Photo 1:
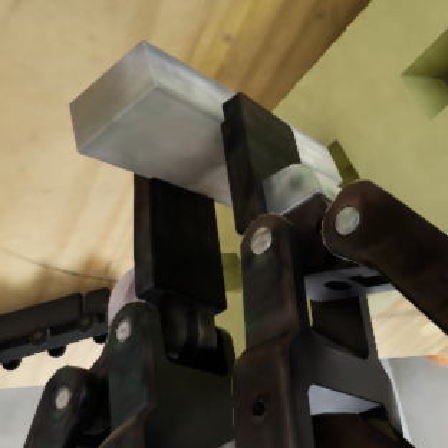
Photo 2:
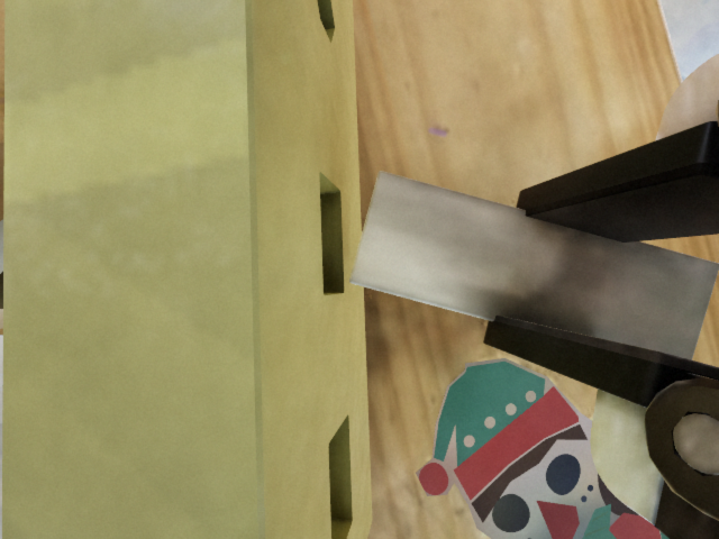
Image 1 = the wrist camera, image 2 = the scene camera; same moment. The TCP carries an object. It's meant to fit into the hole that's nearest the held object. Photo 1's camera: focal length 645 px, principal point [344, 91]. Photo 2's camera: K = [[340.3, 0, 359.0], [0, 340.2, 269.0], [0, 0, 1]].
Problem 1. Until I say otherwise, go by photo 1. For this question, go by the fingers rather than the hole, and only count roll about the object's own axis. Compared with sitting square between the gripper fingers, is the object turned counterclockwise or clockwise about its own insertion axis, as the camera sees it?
Counterclockwise
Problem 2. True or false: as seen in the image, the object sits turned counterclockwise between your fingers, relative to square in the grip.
True
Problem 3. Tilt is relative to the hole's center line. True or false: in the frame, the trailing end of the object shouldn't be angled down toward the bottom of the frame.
False
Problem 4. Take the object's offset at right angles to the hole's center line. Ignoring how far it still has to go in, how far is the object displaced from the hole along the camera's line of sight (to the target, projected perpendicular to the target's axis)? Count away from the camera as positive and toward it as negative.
+2 mm
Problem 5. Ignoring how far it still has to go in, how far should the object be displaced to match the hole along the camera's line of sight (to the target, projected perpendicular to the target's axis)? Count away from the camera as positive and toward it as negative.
-2 mm
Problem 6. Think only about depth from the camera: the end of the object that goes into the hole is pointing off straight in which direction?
Away from the camera
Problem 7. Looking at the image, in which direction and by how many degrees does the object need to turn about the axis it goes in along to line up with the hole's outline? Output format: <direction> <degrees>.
clockwise 2
